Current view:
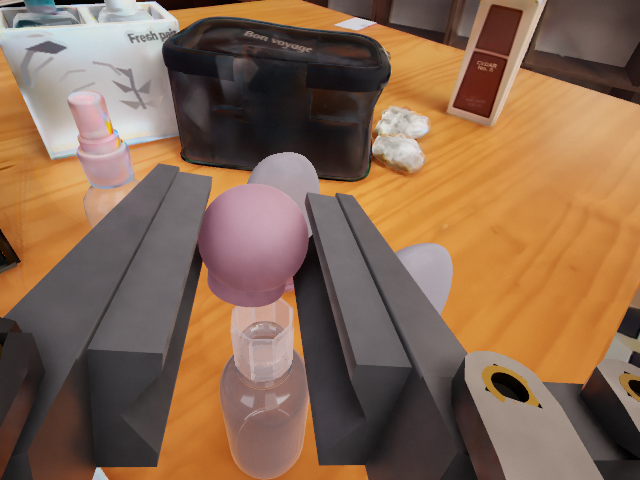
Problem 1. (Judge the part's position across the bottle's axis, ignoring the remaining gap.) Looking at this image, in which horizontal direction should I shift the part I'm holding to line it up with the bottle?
To the right.
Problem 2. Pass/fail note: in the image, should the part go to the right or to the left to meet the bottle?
To the right
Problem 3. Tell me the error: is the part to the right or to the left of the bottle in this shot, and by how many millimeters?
To the left, 3.6 millimeters
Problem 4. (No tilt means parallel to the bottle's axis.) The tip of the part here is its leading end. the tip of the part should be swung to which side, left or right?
right
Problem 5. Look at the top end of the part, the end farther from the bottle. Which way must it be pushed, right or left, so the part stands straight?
Left
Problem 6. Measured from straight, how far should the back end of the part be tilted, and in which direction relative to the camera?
11.2°, toward the camera
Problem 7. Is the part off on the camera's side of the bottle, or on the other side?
the camera's side
